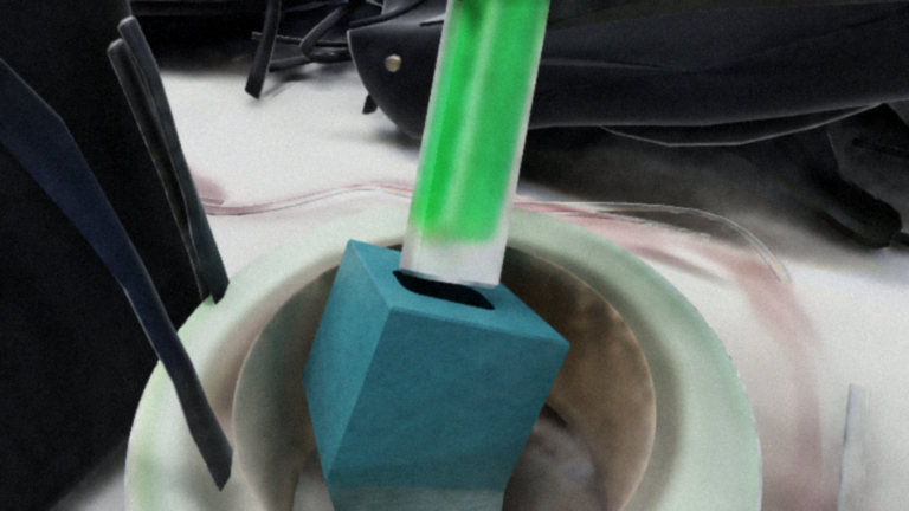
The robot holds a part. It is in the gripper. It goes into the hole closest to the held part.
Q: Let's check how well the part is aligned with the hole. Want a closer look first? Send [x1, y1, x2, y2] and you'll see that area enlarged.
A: [310, 0, 720, 410]
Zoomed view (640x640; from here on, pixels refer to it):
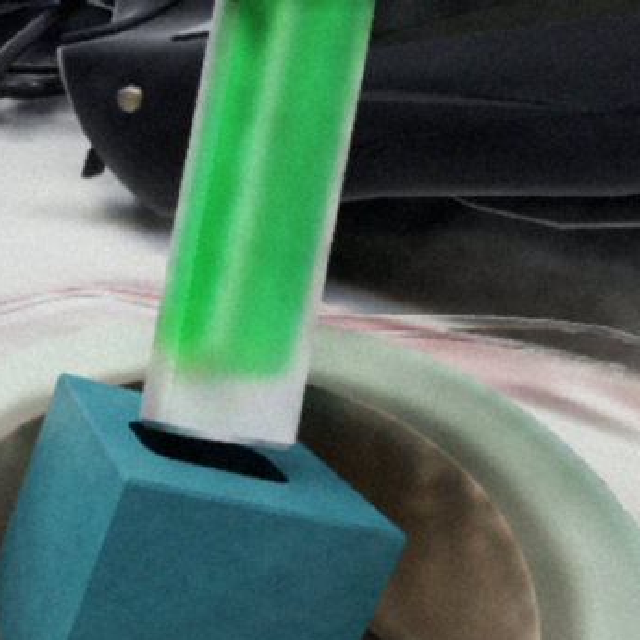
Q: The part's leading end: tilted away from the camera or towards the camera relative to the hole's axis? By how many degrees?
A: 12° towards
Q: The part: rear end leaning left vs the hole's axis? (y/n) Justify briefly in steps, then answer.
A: Leading end at (216, 438)
50 mm back along its center line: (287, 56)
If it were straight, that would be at (369, 50)
The difference has a component of 78.4 px left
At about 8.19 px/mm, that's 78.4 / 8.19 = 9.6 mm
Its rear end leans asin(9.6 / 50) = 11° that way, so its leading end points right
Answer: yes
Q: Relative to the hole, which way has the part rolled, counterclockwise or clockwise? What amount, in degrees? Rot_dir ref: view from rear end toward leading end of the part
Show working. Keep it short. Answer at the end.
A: Across its leading end, its midline runs from (151, 428) to (275, 446)
Matched to the hole, that would run from (144, 426) to (283, 449)
So it's rolled about 11° counterclockwise
Answer: 11° counterclockwise
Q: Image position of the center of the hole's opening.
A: (209, 452)
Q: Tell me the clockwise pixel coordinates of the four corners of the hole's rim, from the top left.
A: (122, 417), (259, 450), (297, 487), (149, 454)
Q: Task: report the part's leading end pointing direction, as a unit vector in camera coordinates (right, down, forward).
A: [-0.18, 0.98, 0.00]
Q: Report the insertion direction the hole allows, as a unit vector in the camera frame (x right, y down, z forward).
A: [-0.36, 0.91, 0.21]
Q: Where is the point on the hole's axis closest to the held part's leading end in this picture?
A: (214, 438)
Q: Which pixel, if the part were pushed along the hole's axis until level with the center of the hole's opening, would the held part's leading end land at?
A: (211, 451)
